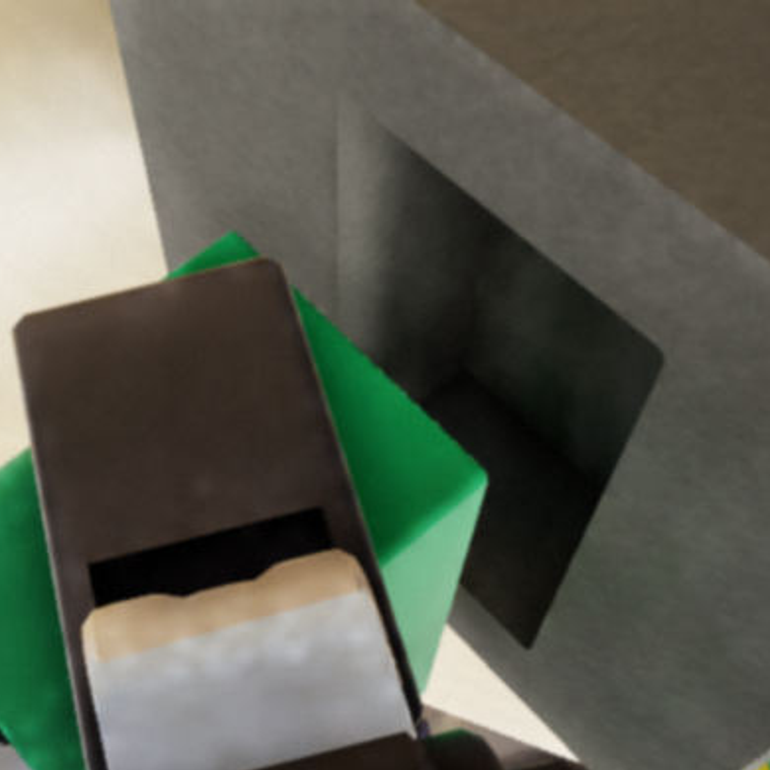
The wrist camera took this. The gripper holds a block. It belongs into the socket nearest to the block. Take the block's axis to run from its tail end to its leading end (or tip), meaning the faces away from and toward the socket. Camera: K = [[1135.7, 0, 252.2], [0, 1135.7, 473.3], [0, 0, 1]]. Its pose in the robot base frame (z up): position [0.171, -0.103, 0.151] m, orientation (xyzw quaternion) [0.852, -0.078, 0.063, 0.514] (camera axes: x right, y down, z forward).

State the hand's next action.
Shift the block 3.1 mm to the near side. Then push it straight in.
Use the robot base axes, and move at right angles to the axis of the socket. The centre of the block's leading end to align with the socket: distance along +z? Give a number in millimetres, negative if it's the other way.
1.3
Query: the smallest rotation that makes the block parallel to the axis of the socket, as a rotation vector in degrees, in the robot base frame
[0, 0, -1]
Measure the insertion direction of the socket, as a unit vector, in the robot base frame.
[0.88, 0.00, -0.48]
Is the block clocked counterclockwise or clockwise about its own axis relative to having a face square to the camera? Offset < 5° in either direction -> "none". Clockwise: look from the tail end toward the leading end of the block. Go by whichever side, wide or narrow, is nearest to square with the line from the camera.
Counterclockwise
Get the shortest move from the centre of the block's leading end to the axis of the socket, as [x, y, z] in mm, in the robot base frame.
[0.7, 2.8, 1.3]
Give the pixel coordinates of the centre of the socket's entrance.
(451, 425)
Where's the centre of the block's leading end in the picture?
(346, 503)
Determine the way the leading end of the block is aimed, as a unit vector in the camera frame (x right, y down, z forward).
[0.77, -0.59, 0.23]
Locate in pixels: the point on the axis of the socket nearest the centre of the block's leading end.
(356, 500)
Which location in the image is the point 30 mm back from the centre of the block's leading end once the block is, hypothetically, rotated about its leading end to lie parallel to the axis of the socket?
(117, 684)
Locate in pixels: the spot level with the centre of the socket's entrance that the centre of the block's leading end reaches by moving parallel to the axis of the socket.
(440, 429)
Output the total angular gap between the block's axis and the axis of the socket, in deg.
1°
